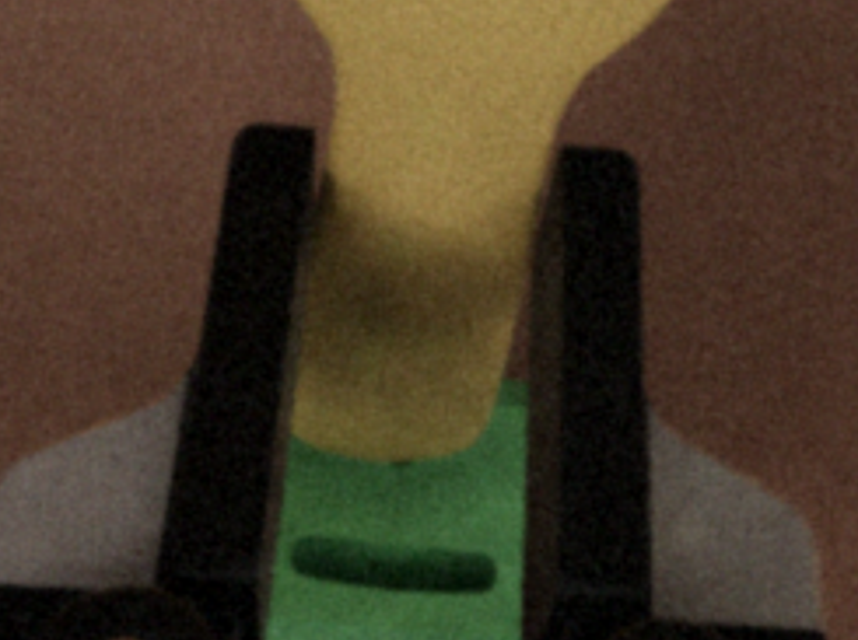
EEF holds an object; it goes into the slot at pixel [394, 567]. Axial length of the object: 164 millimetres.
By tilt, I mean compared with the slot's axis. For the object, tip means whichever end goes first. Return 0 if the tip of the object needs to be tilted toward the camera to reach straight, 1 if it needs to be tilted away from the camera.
0

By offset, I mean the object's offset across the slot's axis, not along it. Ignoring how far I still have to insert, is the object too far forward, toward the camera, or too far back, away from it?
It's too far back.

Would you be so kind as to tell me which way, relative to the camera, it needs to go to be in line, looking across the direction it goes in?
Toward the camera

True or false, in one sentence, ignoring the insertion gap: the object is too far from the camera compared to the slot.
True, it is too far from the camera.

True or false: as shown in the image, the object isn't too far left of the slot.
False

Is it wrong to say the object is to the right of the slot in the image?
Yes

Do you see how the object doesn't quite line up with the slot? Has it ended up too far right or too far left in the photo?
It's ended up too far left.
